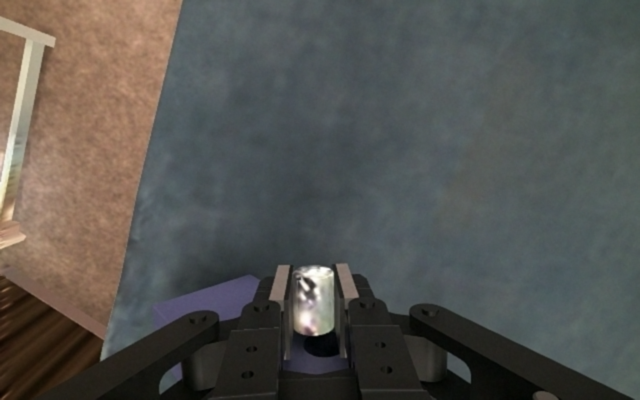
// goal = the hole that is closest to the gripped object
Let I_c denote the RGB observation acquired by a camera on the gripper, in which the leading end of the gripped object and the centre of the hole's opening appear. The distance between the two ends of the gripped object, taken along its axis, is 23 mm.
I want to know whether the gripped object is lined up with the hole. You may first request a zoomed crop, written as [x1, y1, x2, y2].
[260, 260, 390, 390]
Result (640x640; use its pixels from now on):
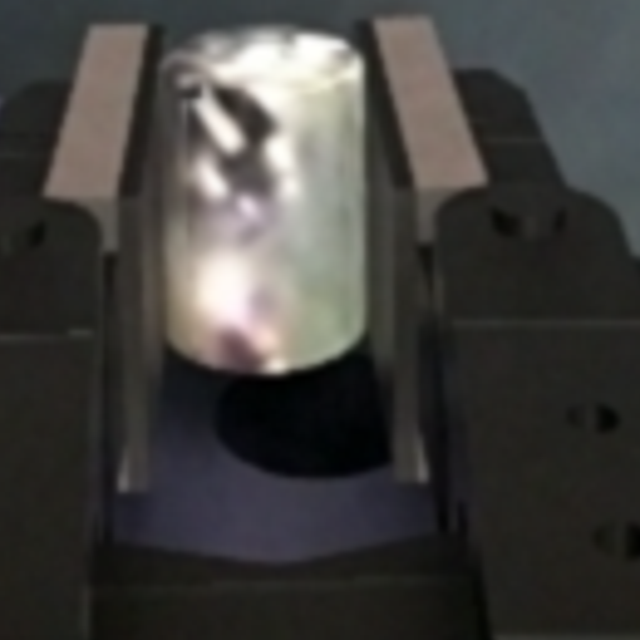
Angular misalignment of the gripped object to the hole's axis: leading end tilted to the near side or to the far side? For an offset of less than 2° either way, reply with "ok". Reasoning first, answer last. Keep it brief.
If it were straight, the gripped object would be seen about 59° from end-on
It's seen about 63° from end-on
Its rear end leans 63 - 59 = 4° to the far side, so its leading end points to the near side
Answer: near side
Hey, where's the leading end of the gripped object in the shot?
[266, 323]
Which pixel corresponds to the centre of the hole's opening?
[322, 411]
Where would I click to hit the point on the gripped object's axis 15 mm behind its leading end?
[264, 150]
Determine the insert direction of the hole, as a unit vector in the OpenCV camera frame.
[0.01, 0.98, 0.20]
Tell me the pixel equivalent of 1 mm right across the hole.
11.9
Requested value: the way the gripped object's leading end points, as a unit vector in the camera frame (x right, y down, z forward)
[0.01, 0.99, 0.13]
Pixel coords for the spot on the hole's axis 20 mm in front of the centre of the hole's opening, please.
[321, 192]
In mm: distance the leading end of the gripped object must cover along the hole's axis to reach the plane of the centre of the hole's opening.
8.3 mm
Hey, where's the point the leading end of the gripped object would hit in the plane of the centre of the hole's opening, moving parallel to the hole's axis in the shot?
[267, 412]
